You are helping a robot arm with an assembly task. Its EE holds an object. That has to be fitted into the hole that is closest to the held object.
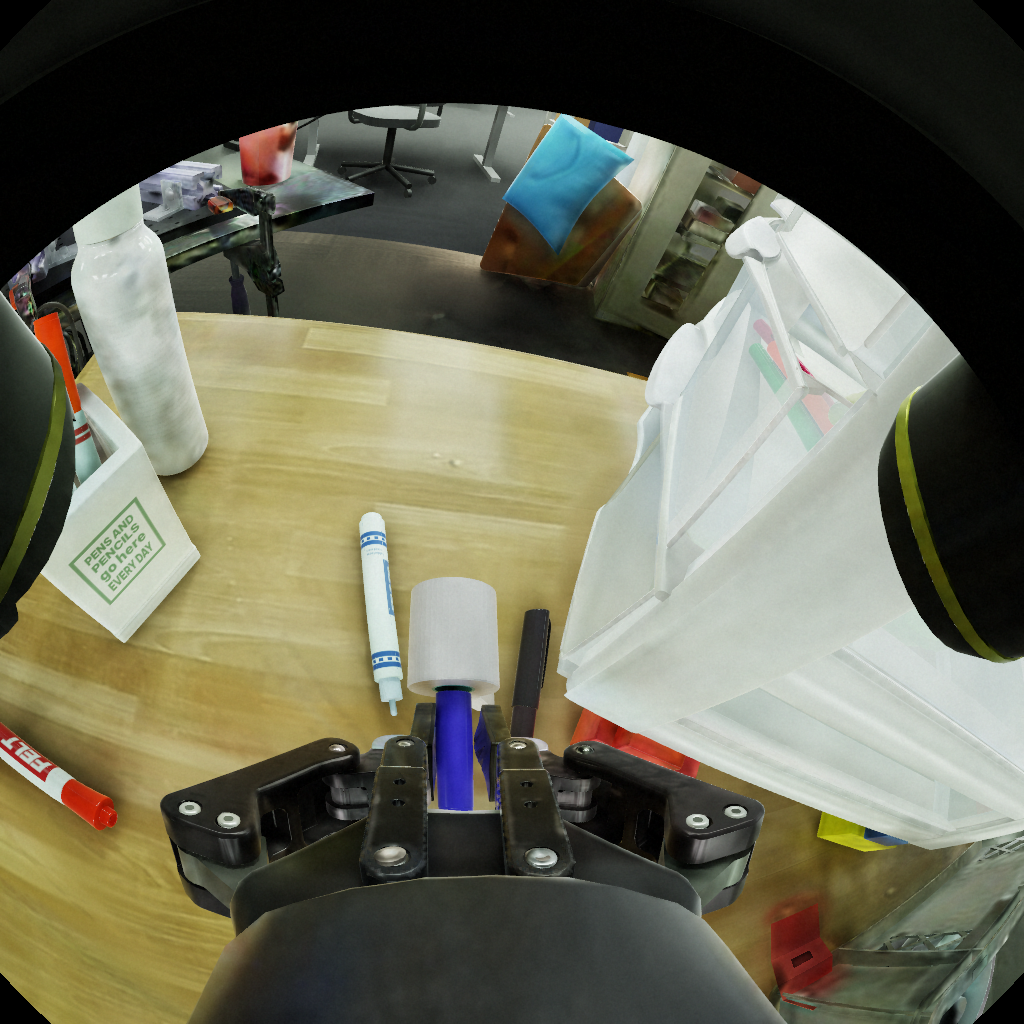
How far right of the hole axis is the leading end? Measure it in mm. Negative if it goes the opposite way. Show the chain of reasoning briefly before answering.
Leading end at (453, 693), hole at (453, 689)
Gap along the axis ≈ 2.4 mm
Pushed straight in, it lands at (453, 687)
Its miss has a component of 0.0 px left
Scale that way ≈ 2.57 px/mm
Offset = 0.0 / 2.57 = 0.0 mm
Final answer: 0.0
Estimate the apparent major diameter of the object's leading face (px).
36
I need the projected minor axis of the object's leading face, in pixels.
7
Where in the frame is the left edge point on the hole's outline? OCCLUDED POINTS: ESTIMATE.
(434, 689)
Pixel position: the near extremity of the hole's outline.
(453, 685)
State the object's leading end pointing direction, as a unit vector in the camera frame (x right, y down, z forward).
[-0.05, -0.83, 0.55]
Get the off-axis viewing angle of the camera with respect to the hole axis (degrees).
78
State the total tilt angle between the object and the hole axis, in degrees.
0
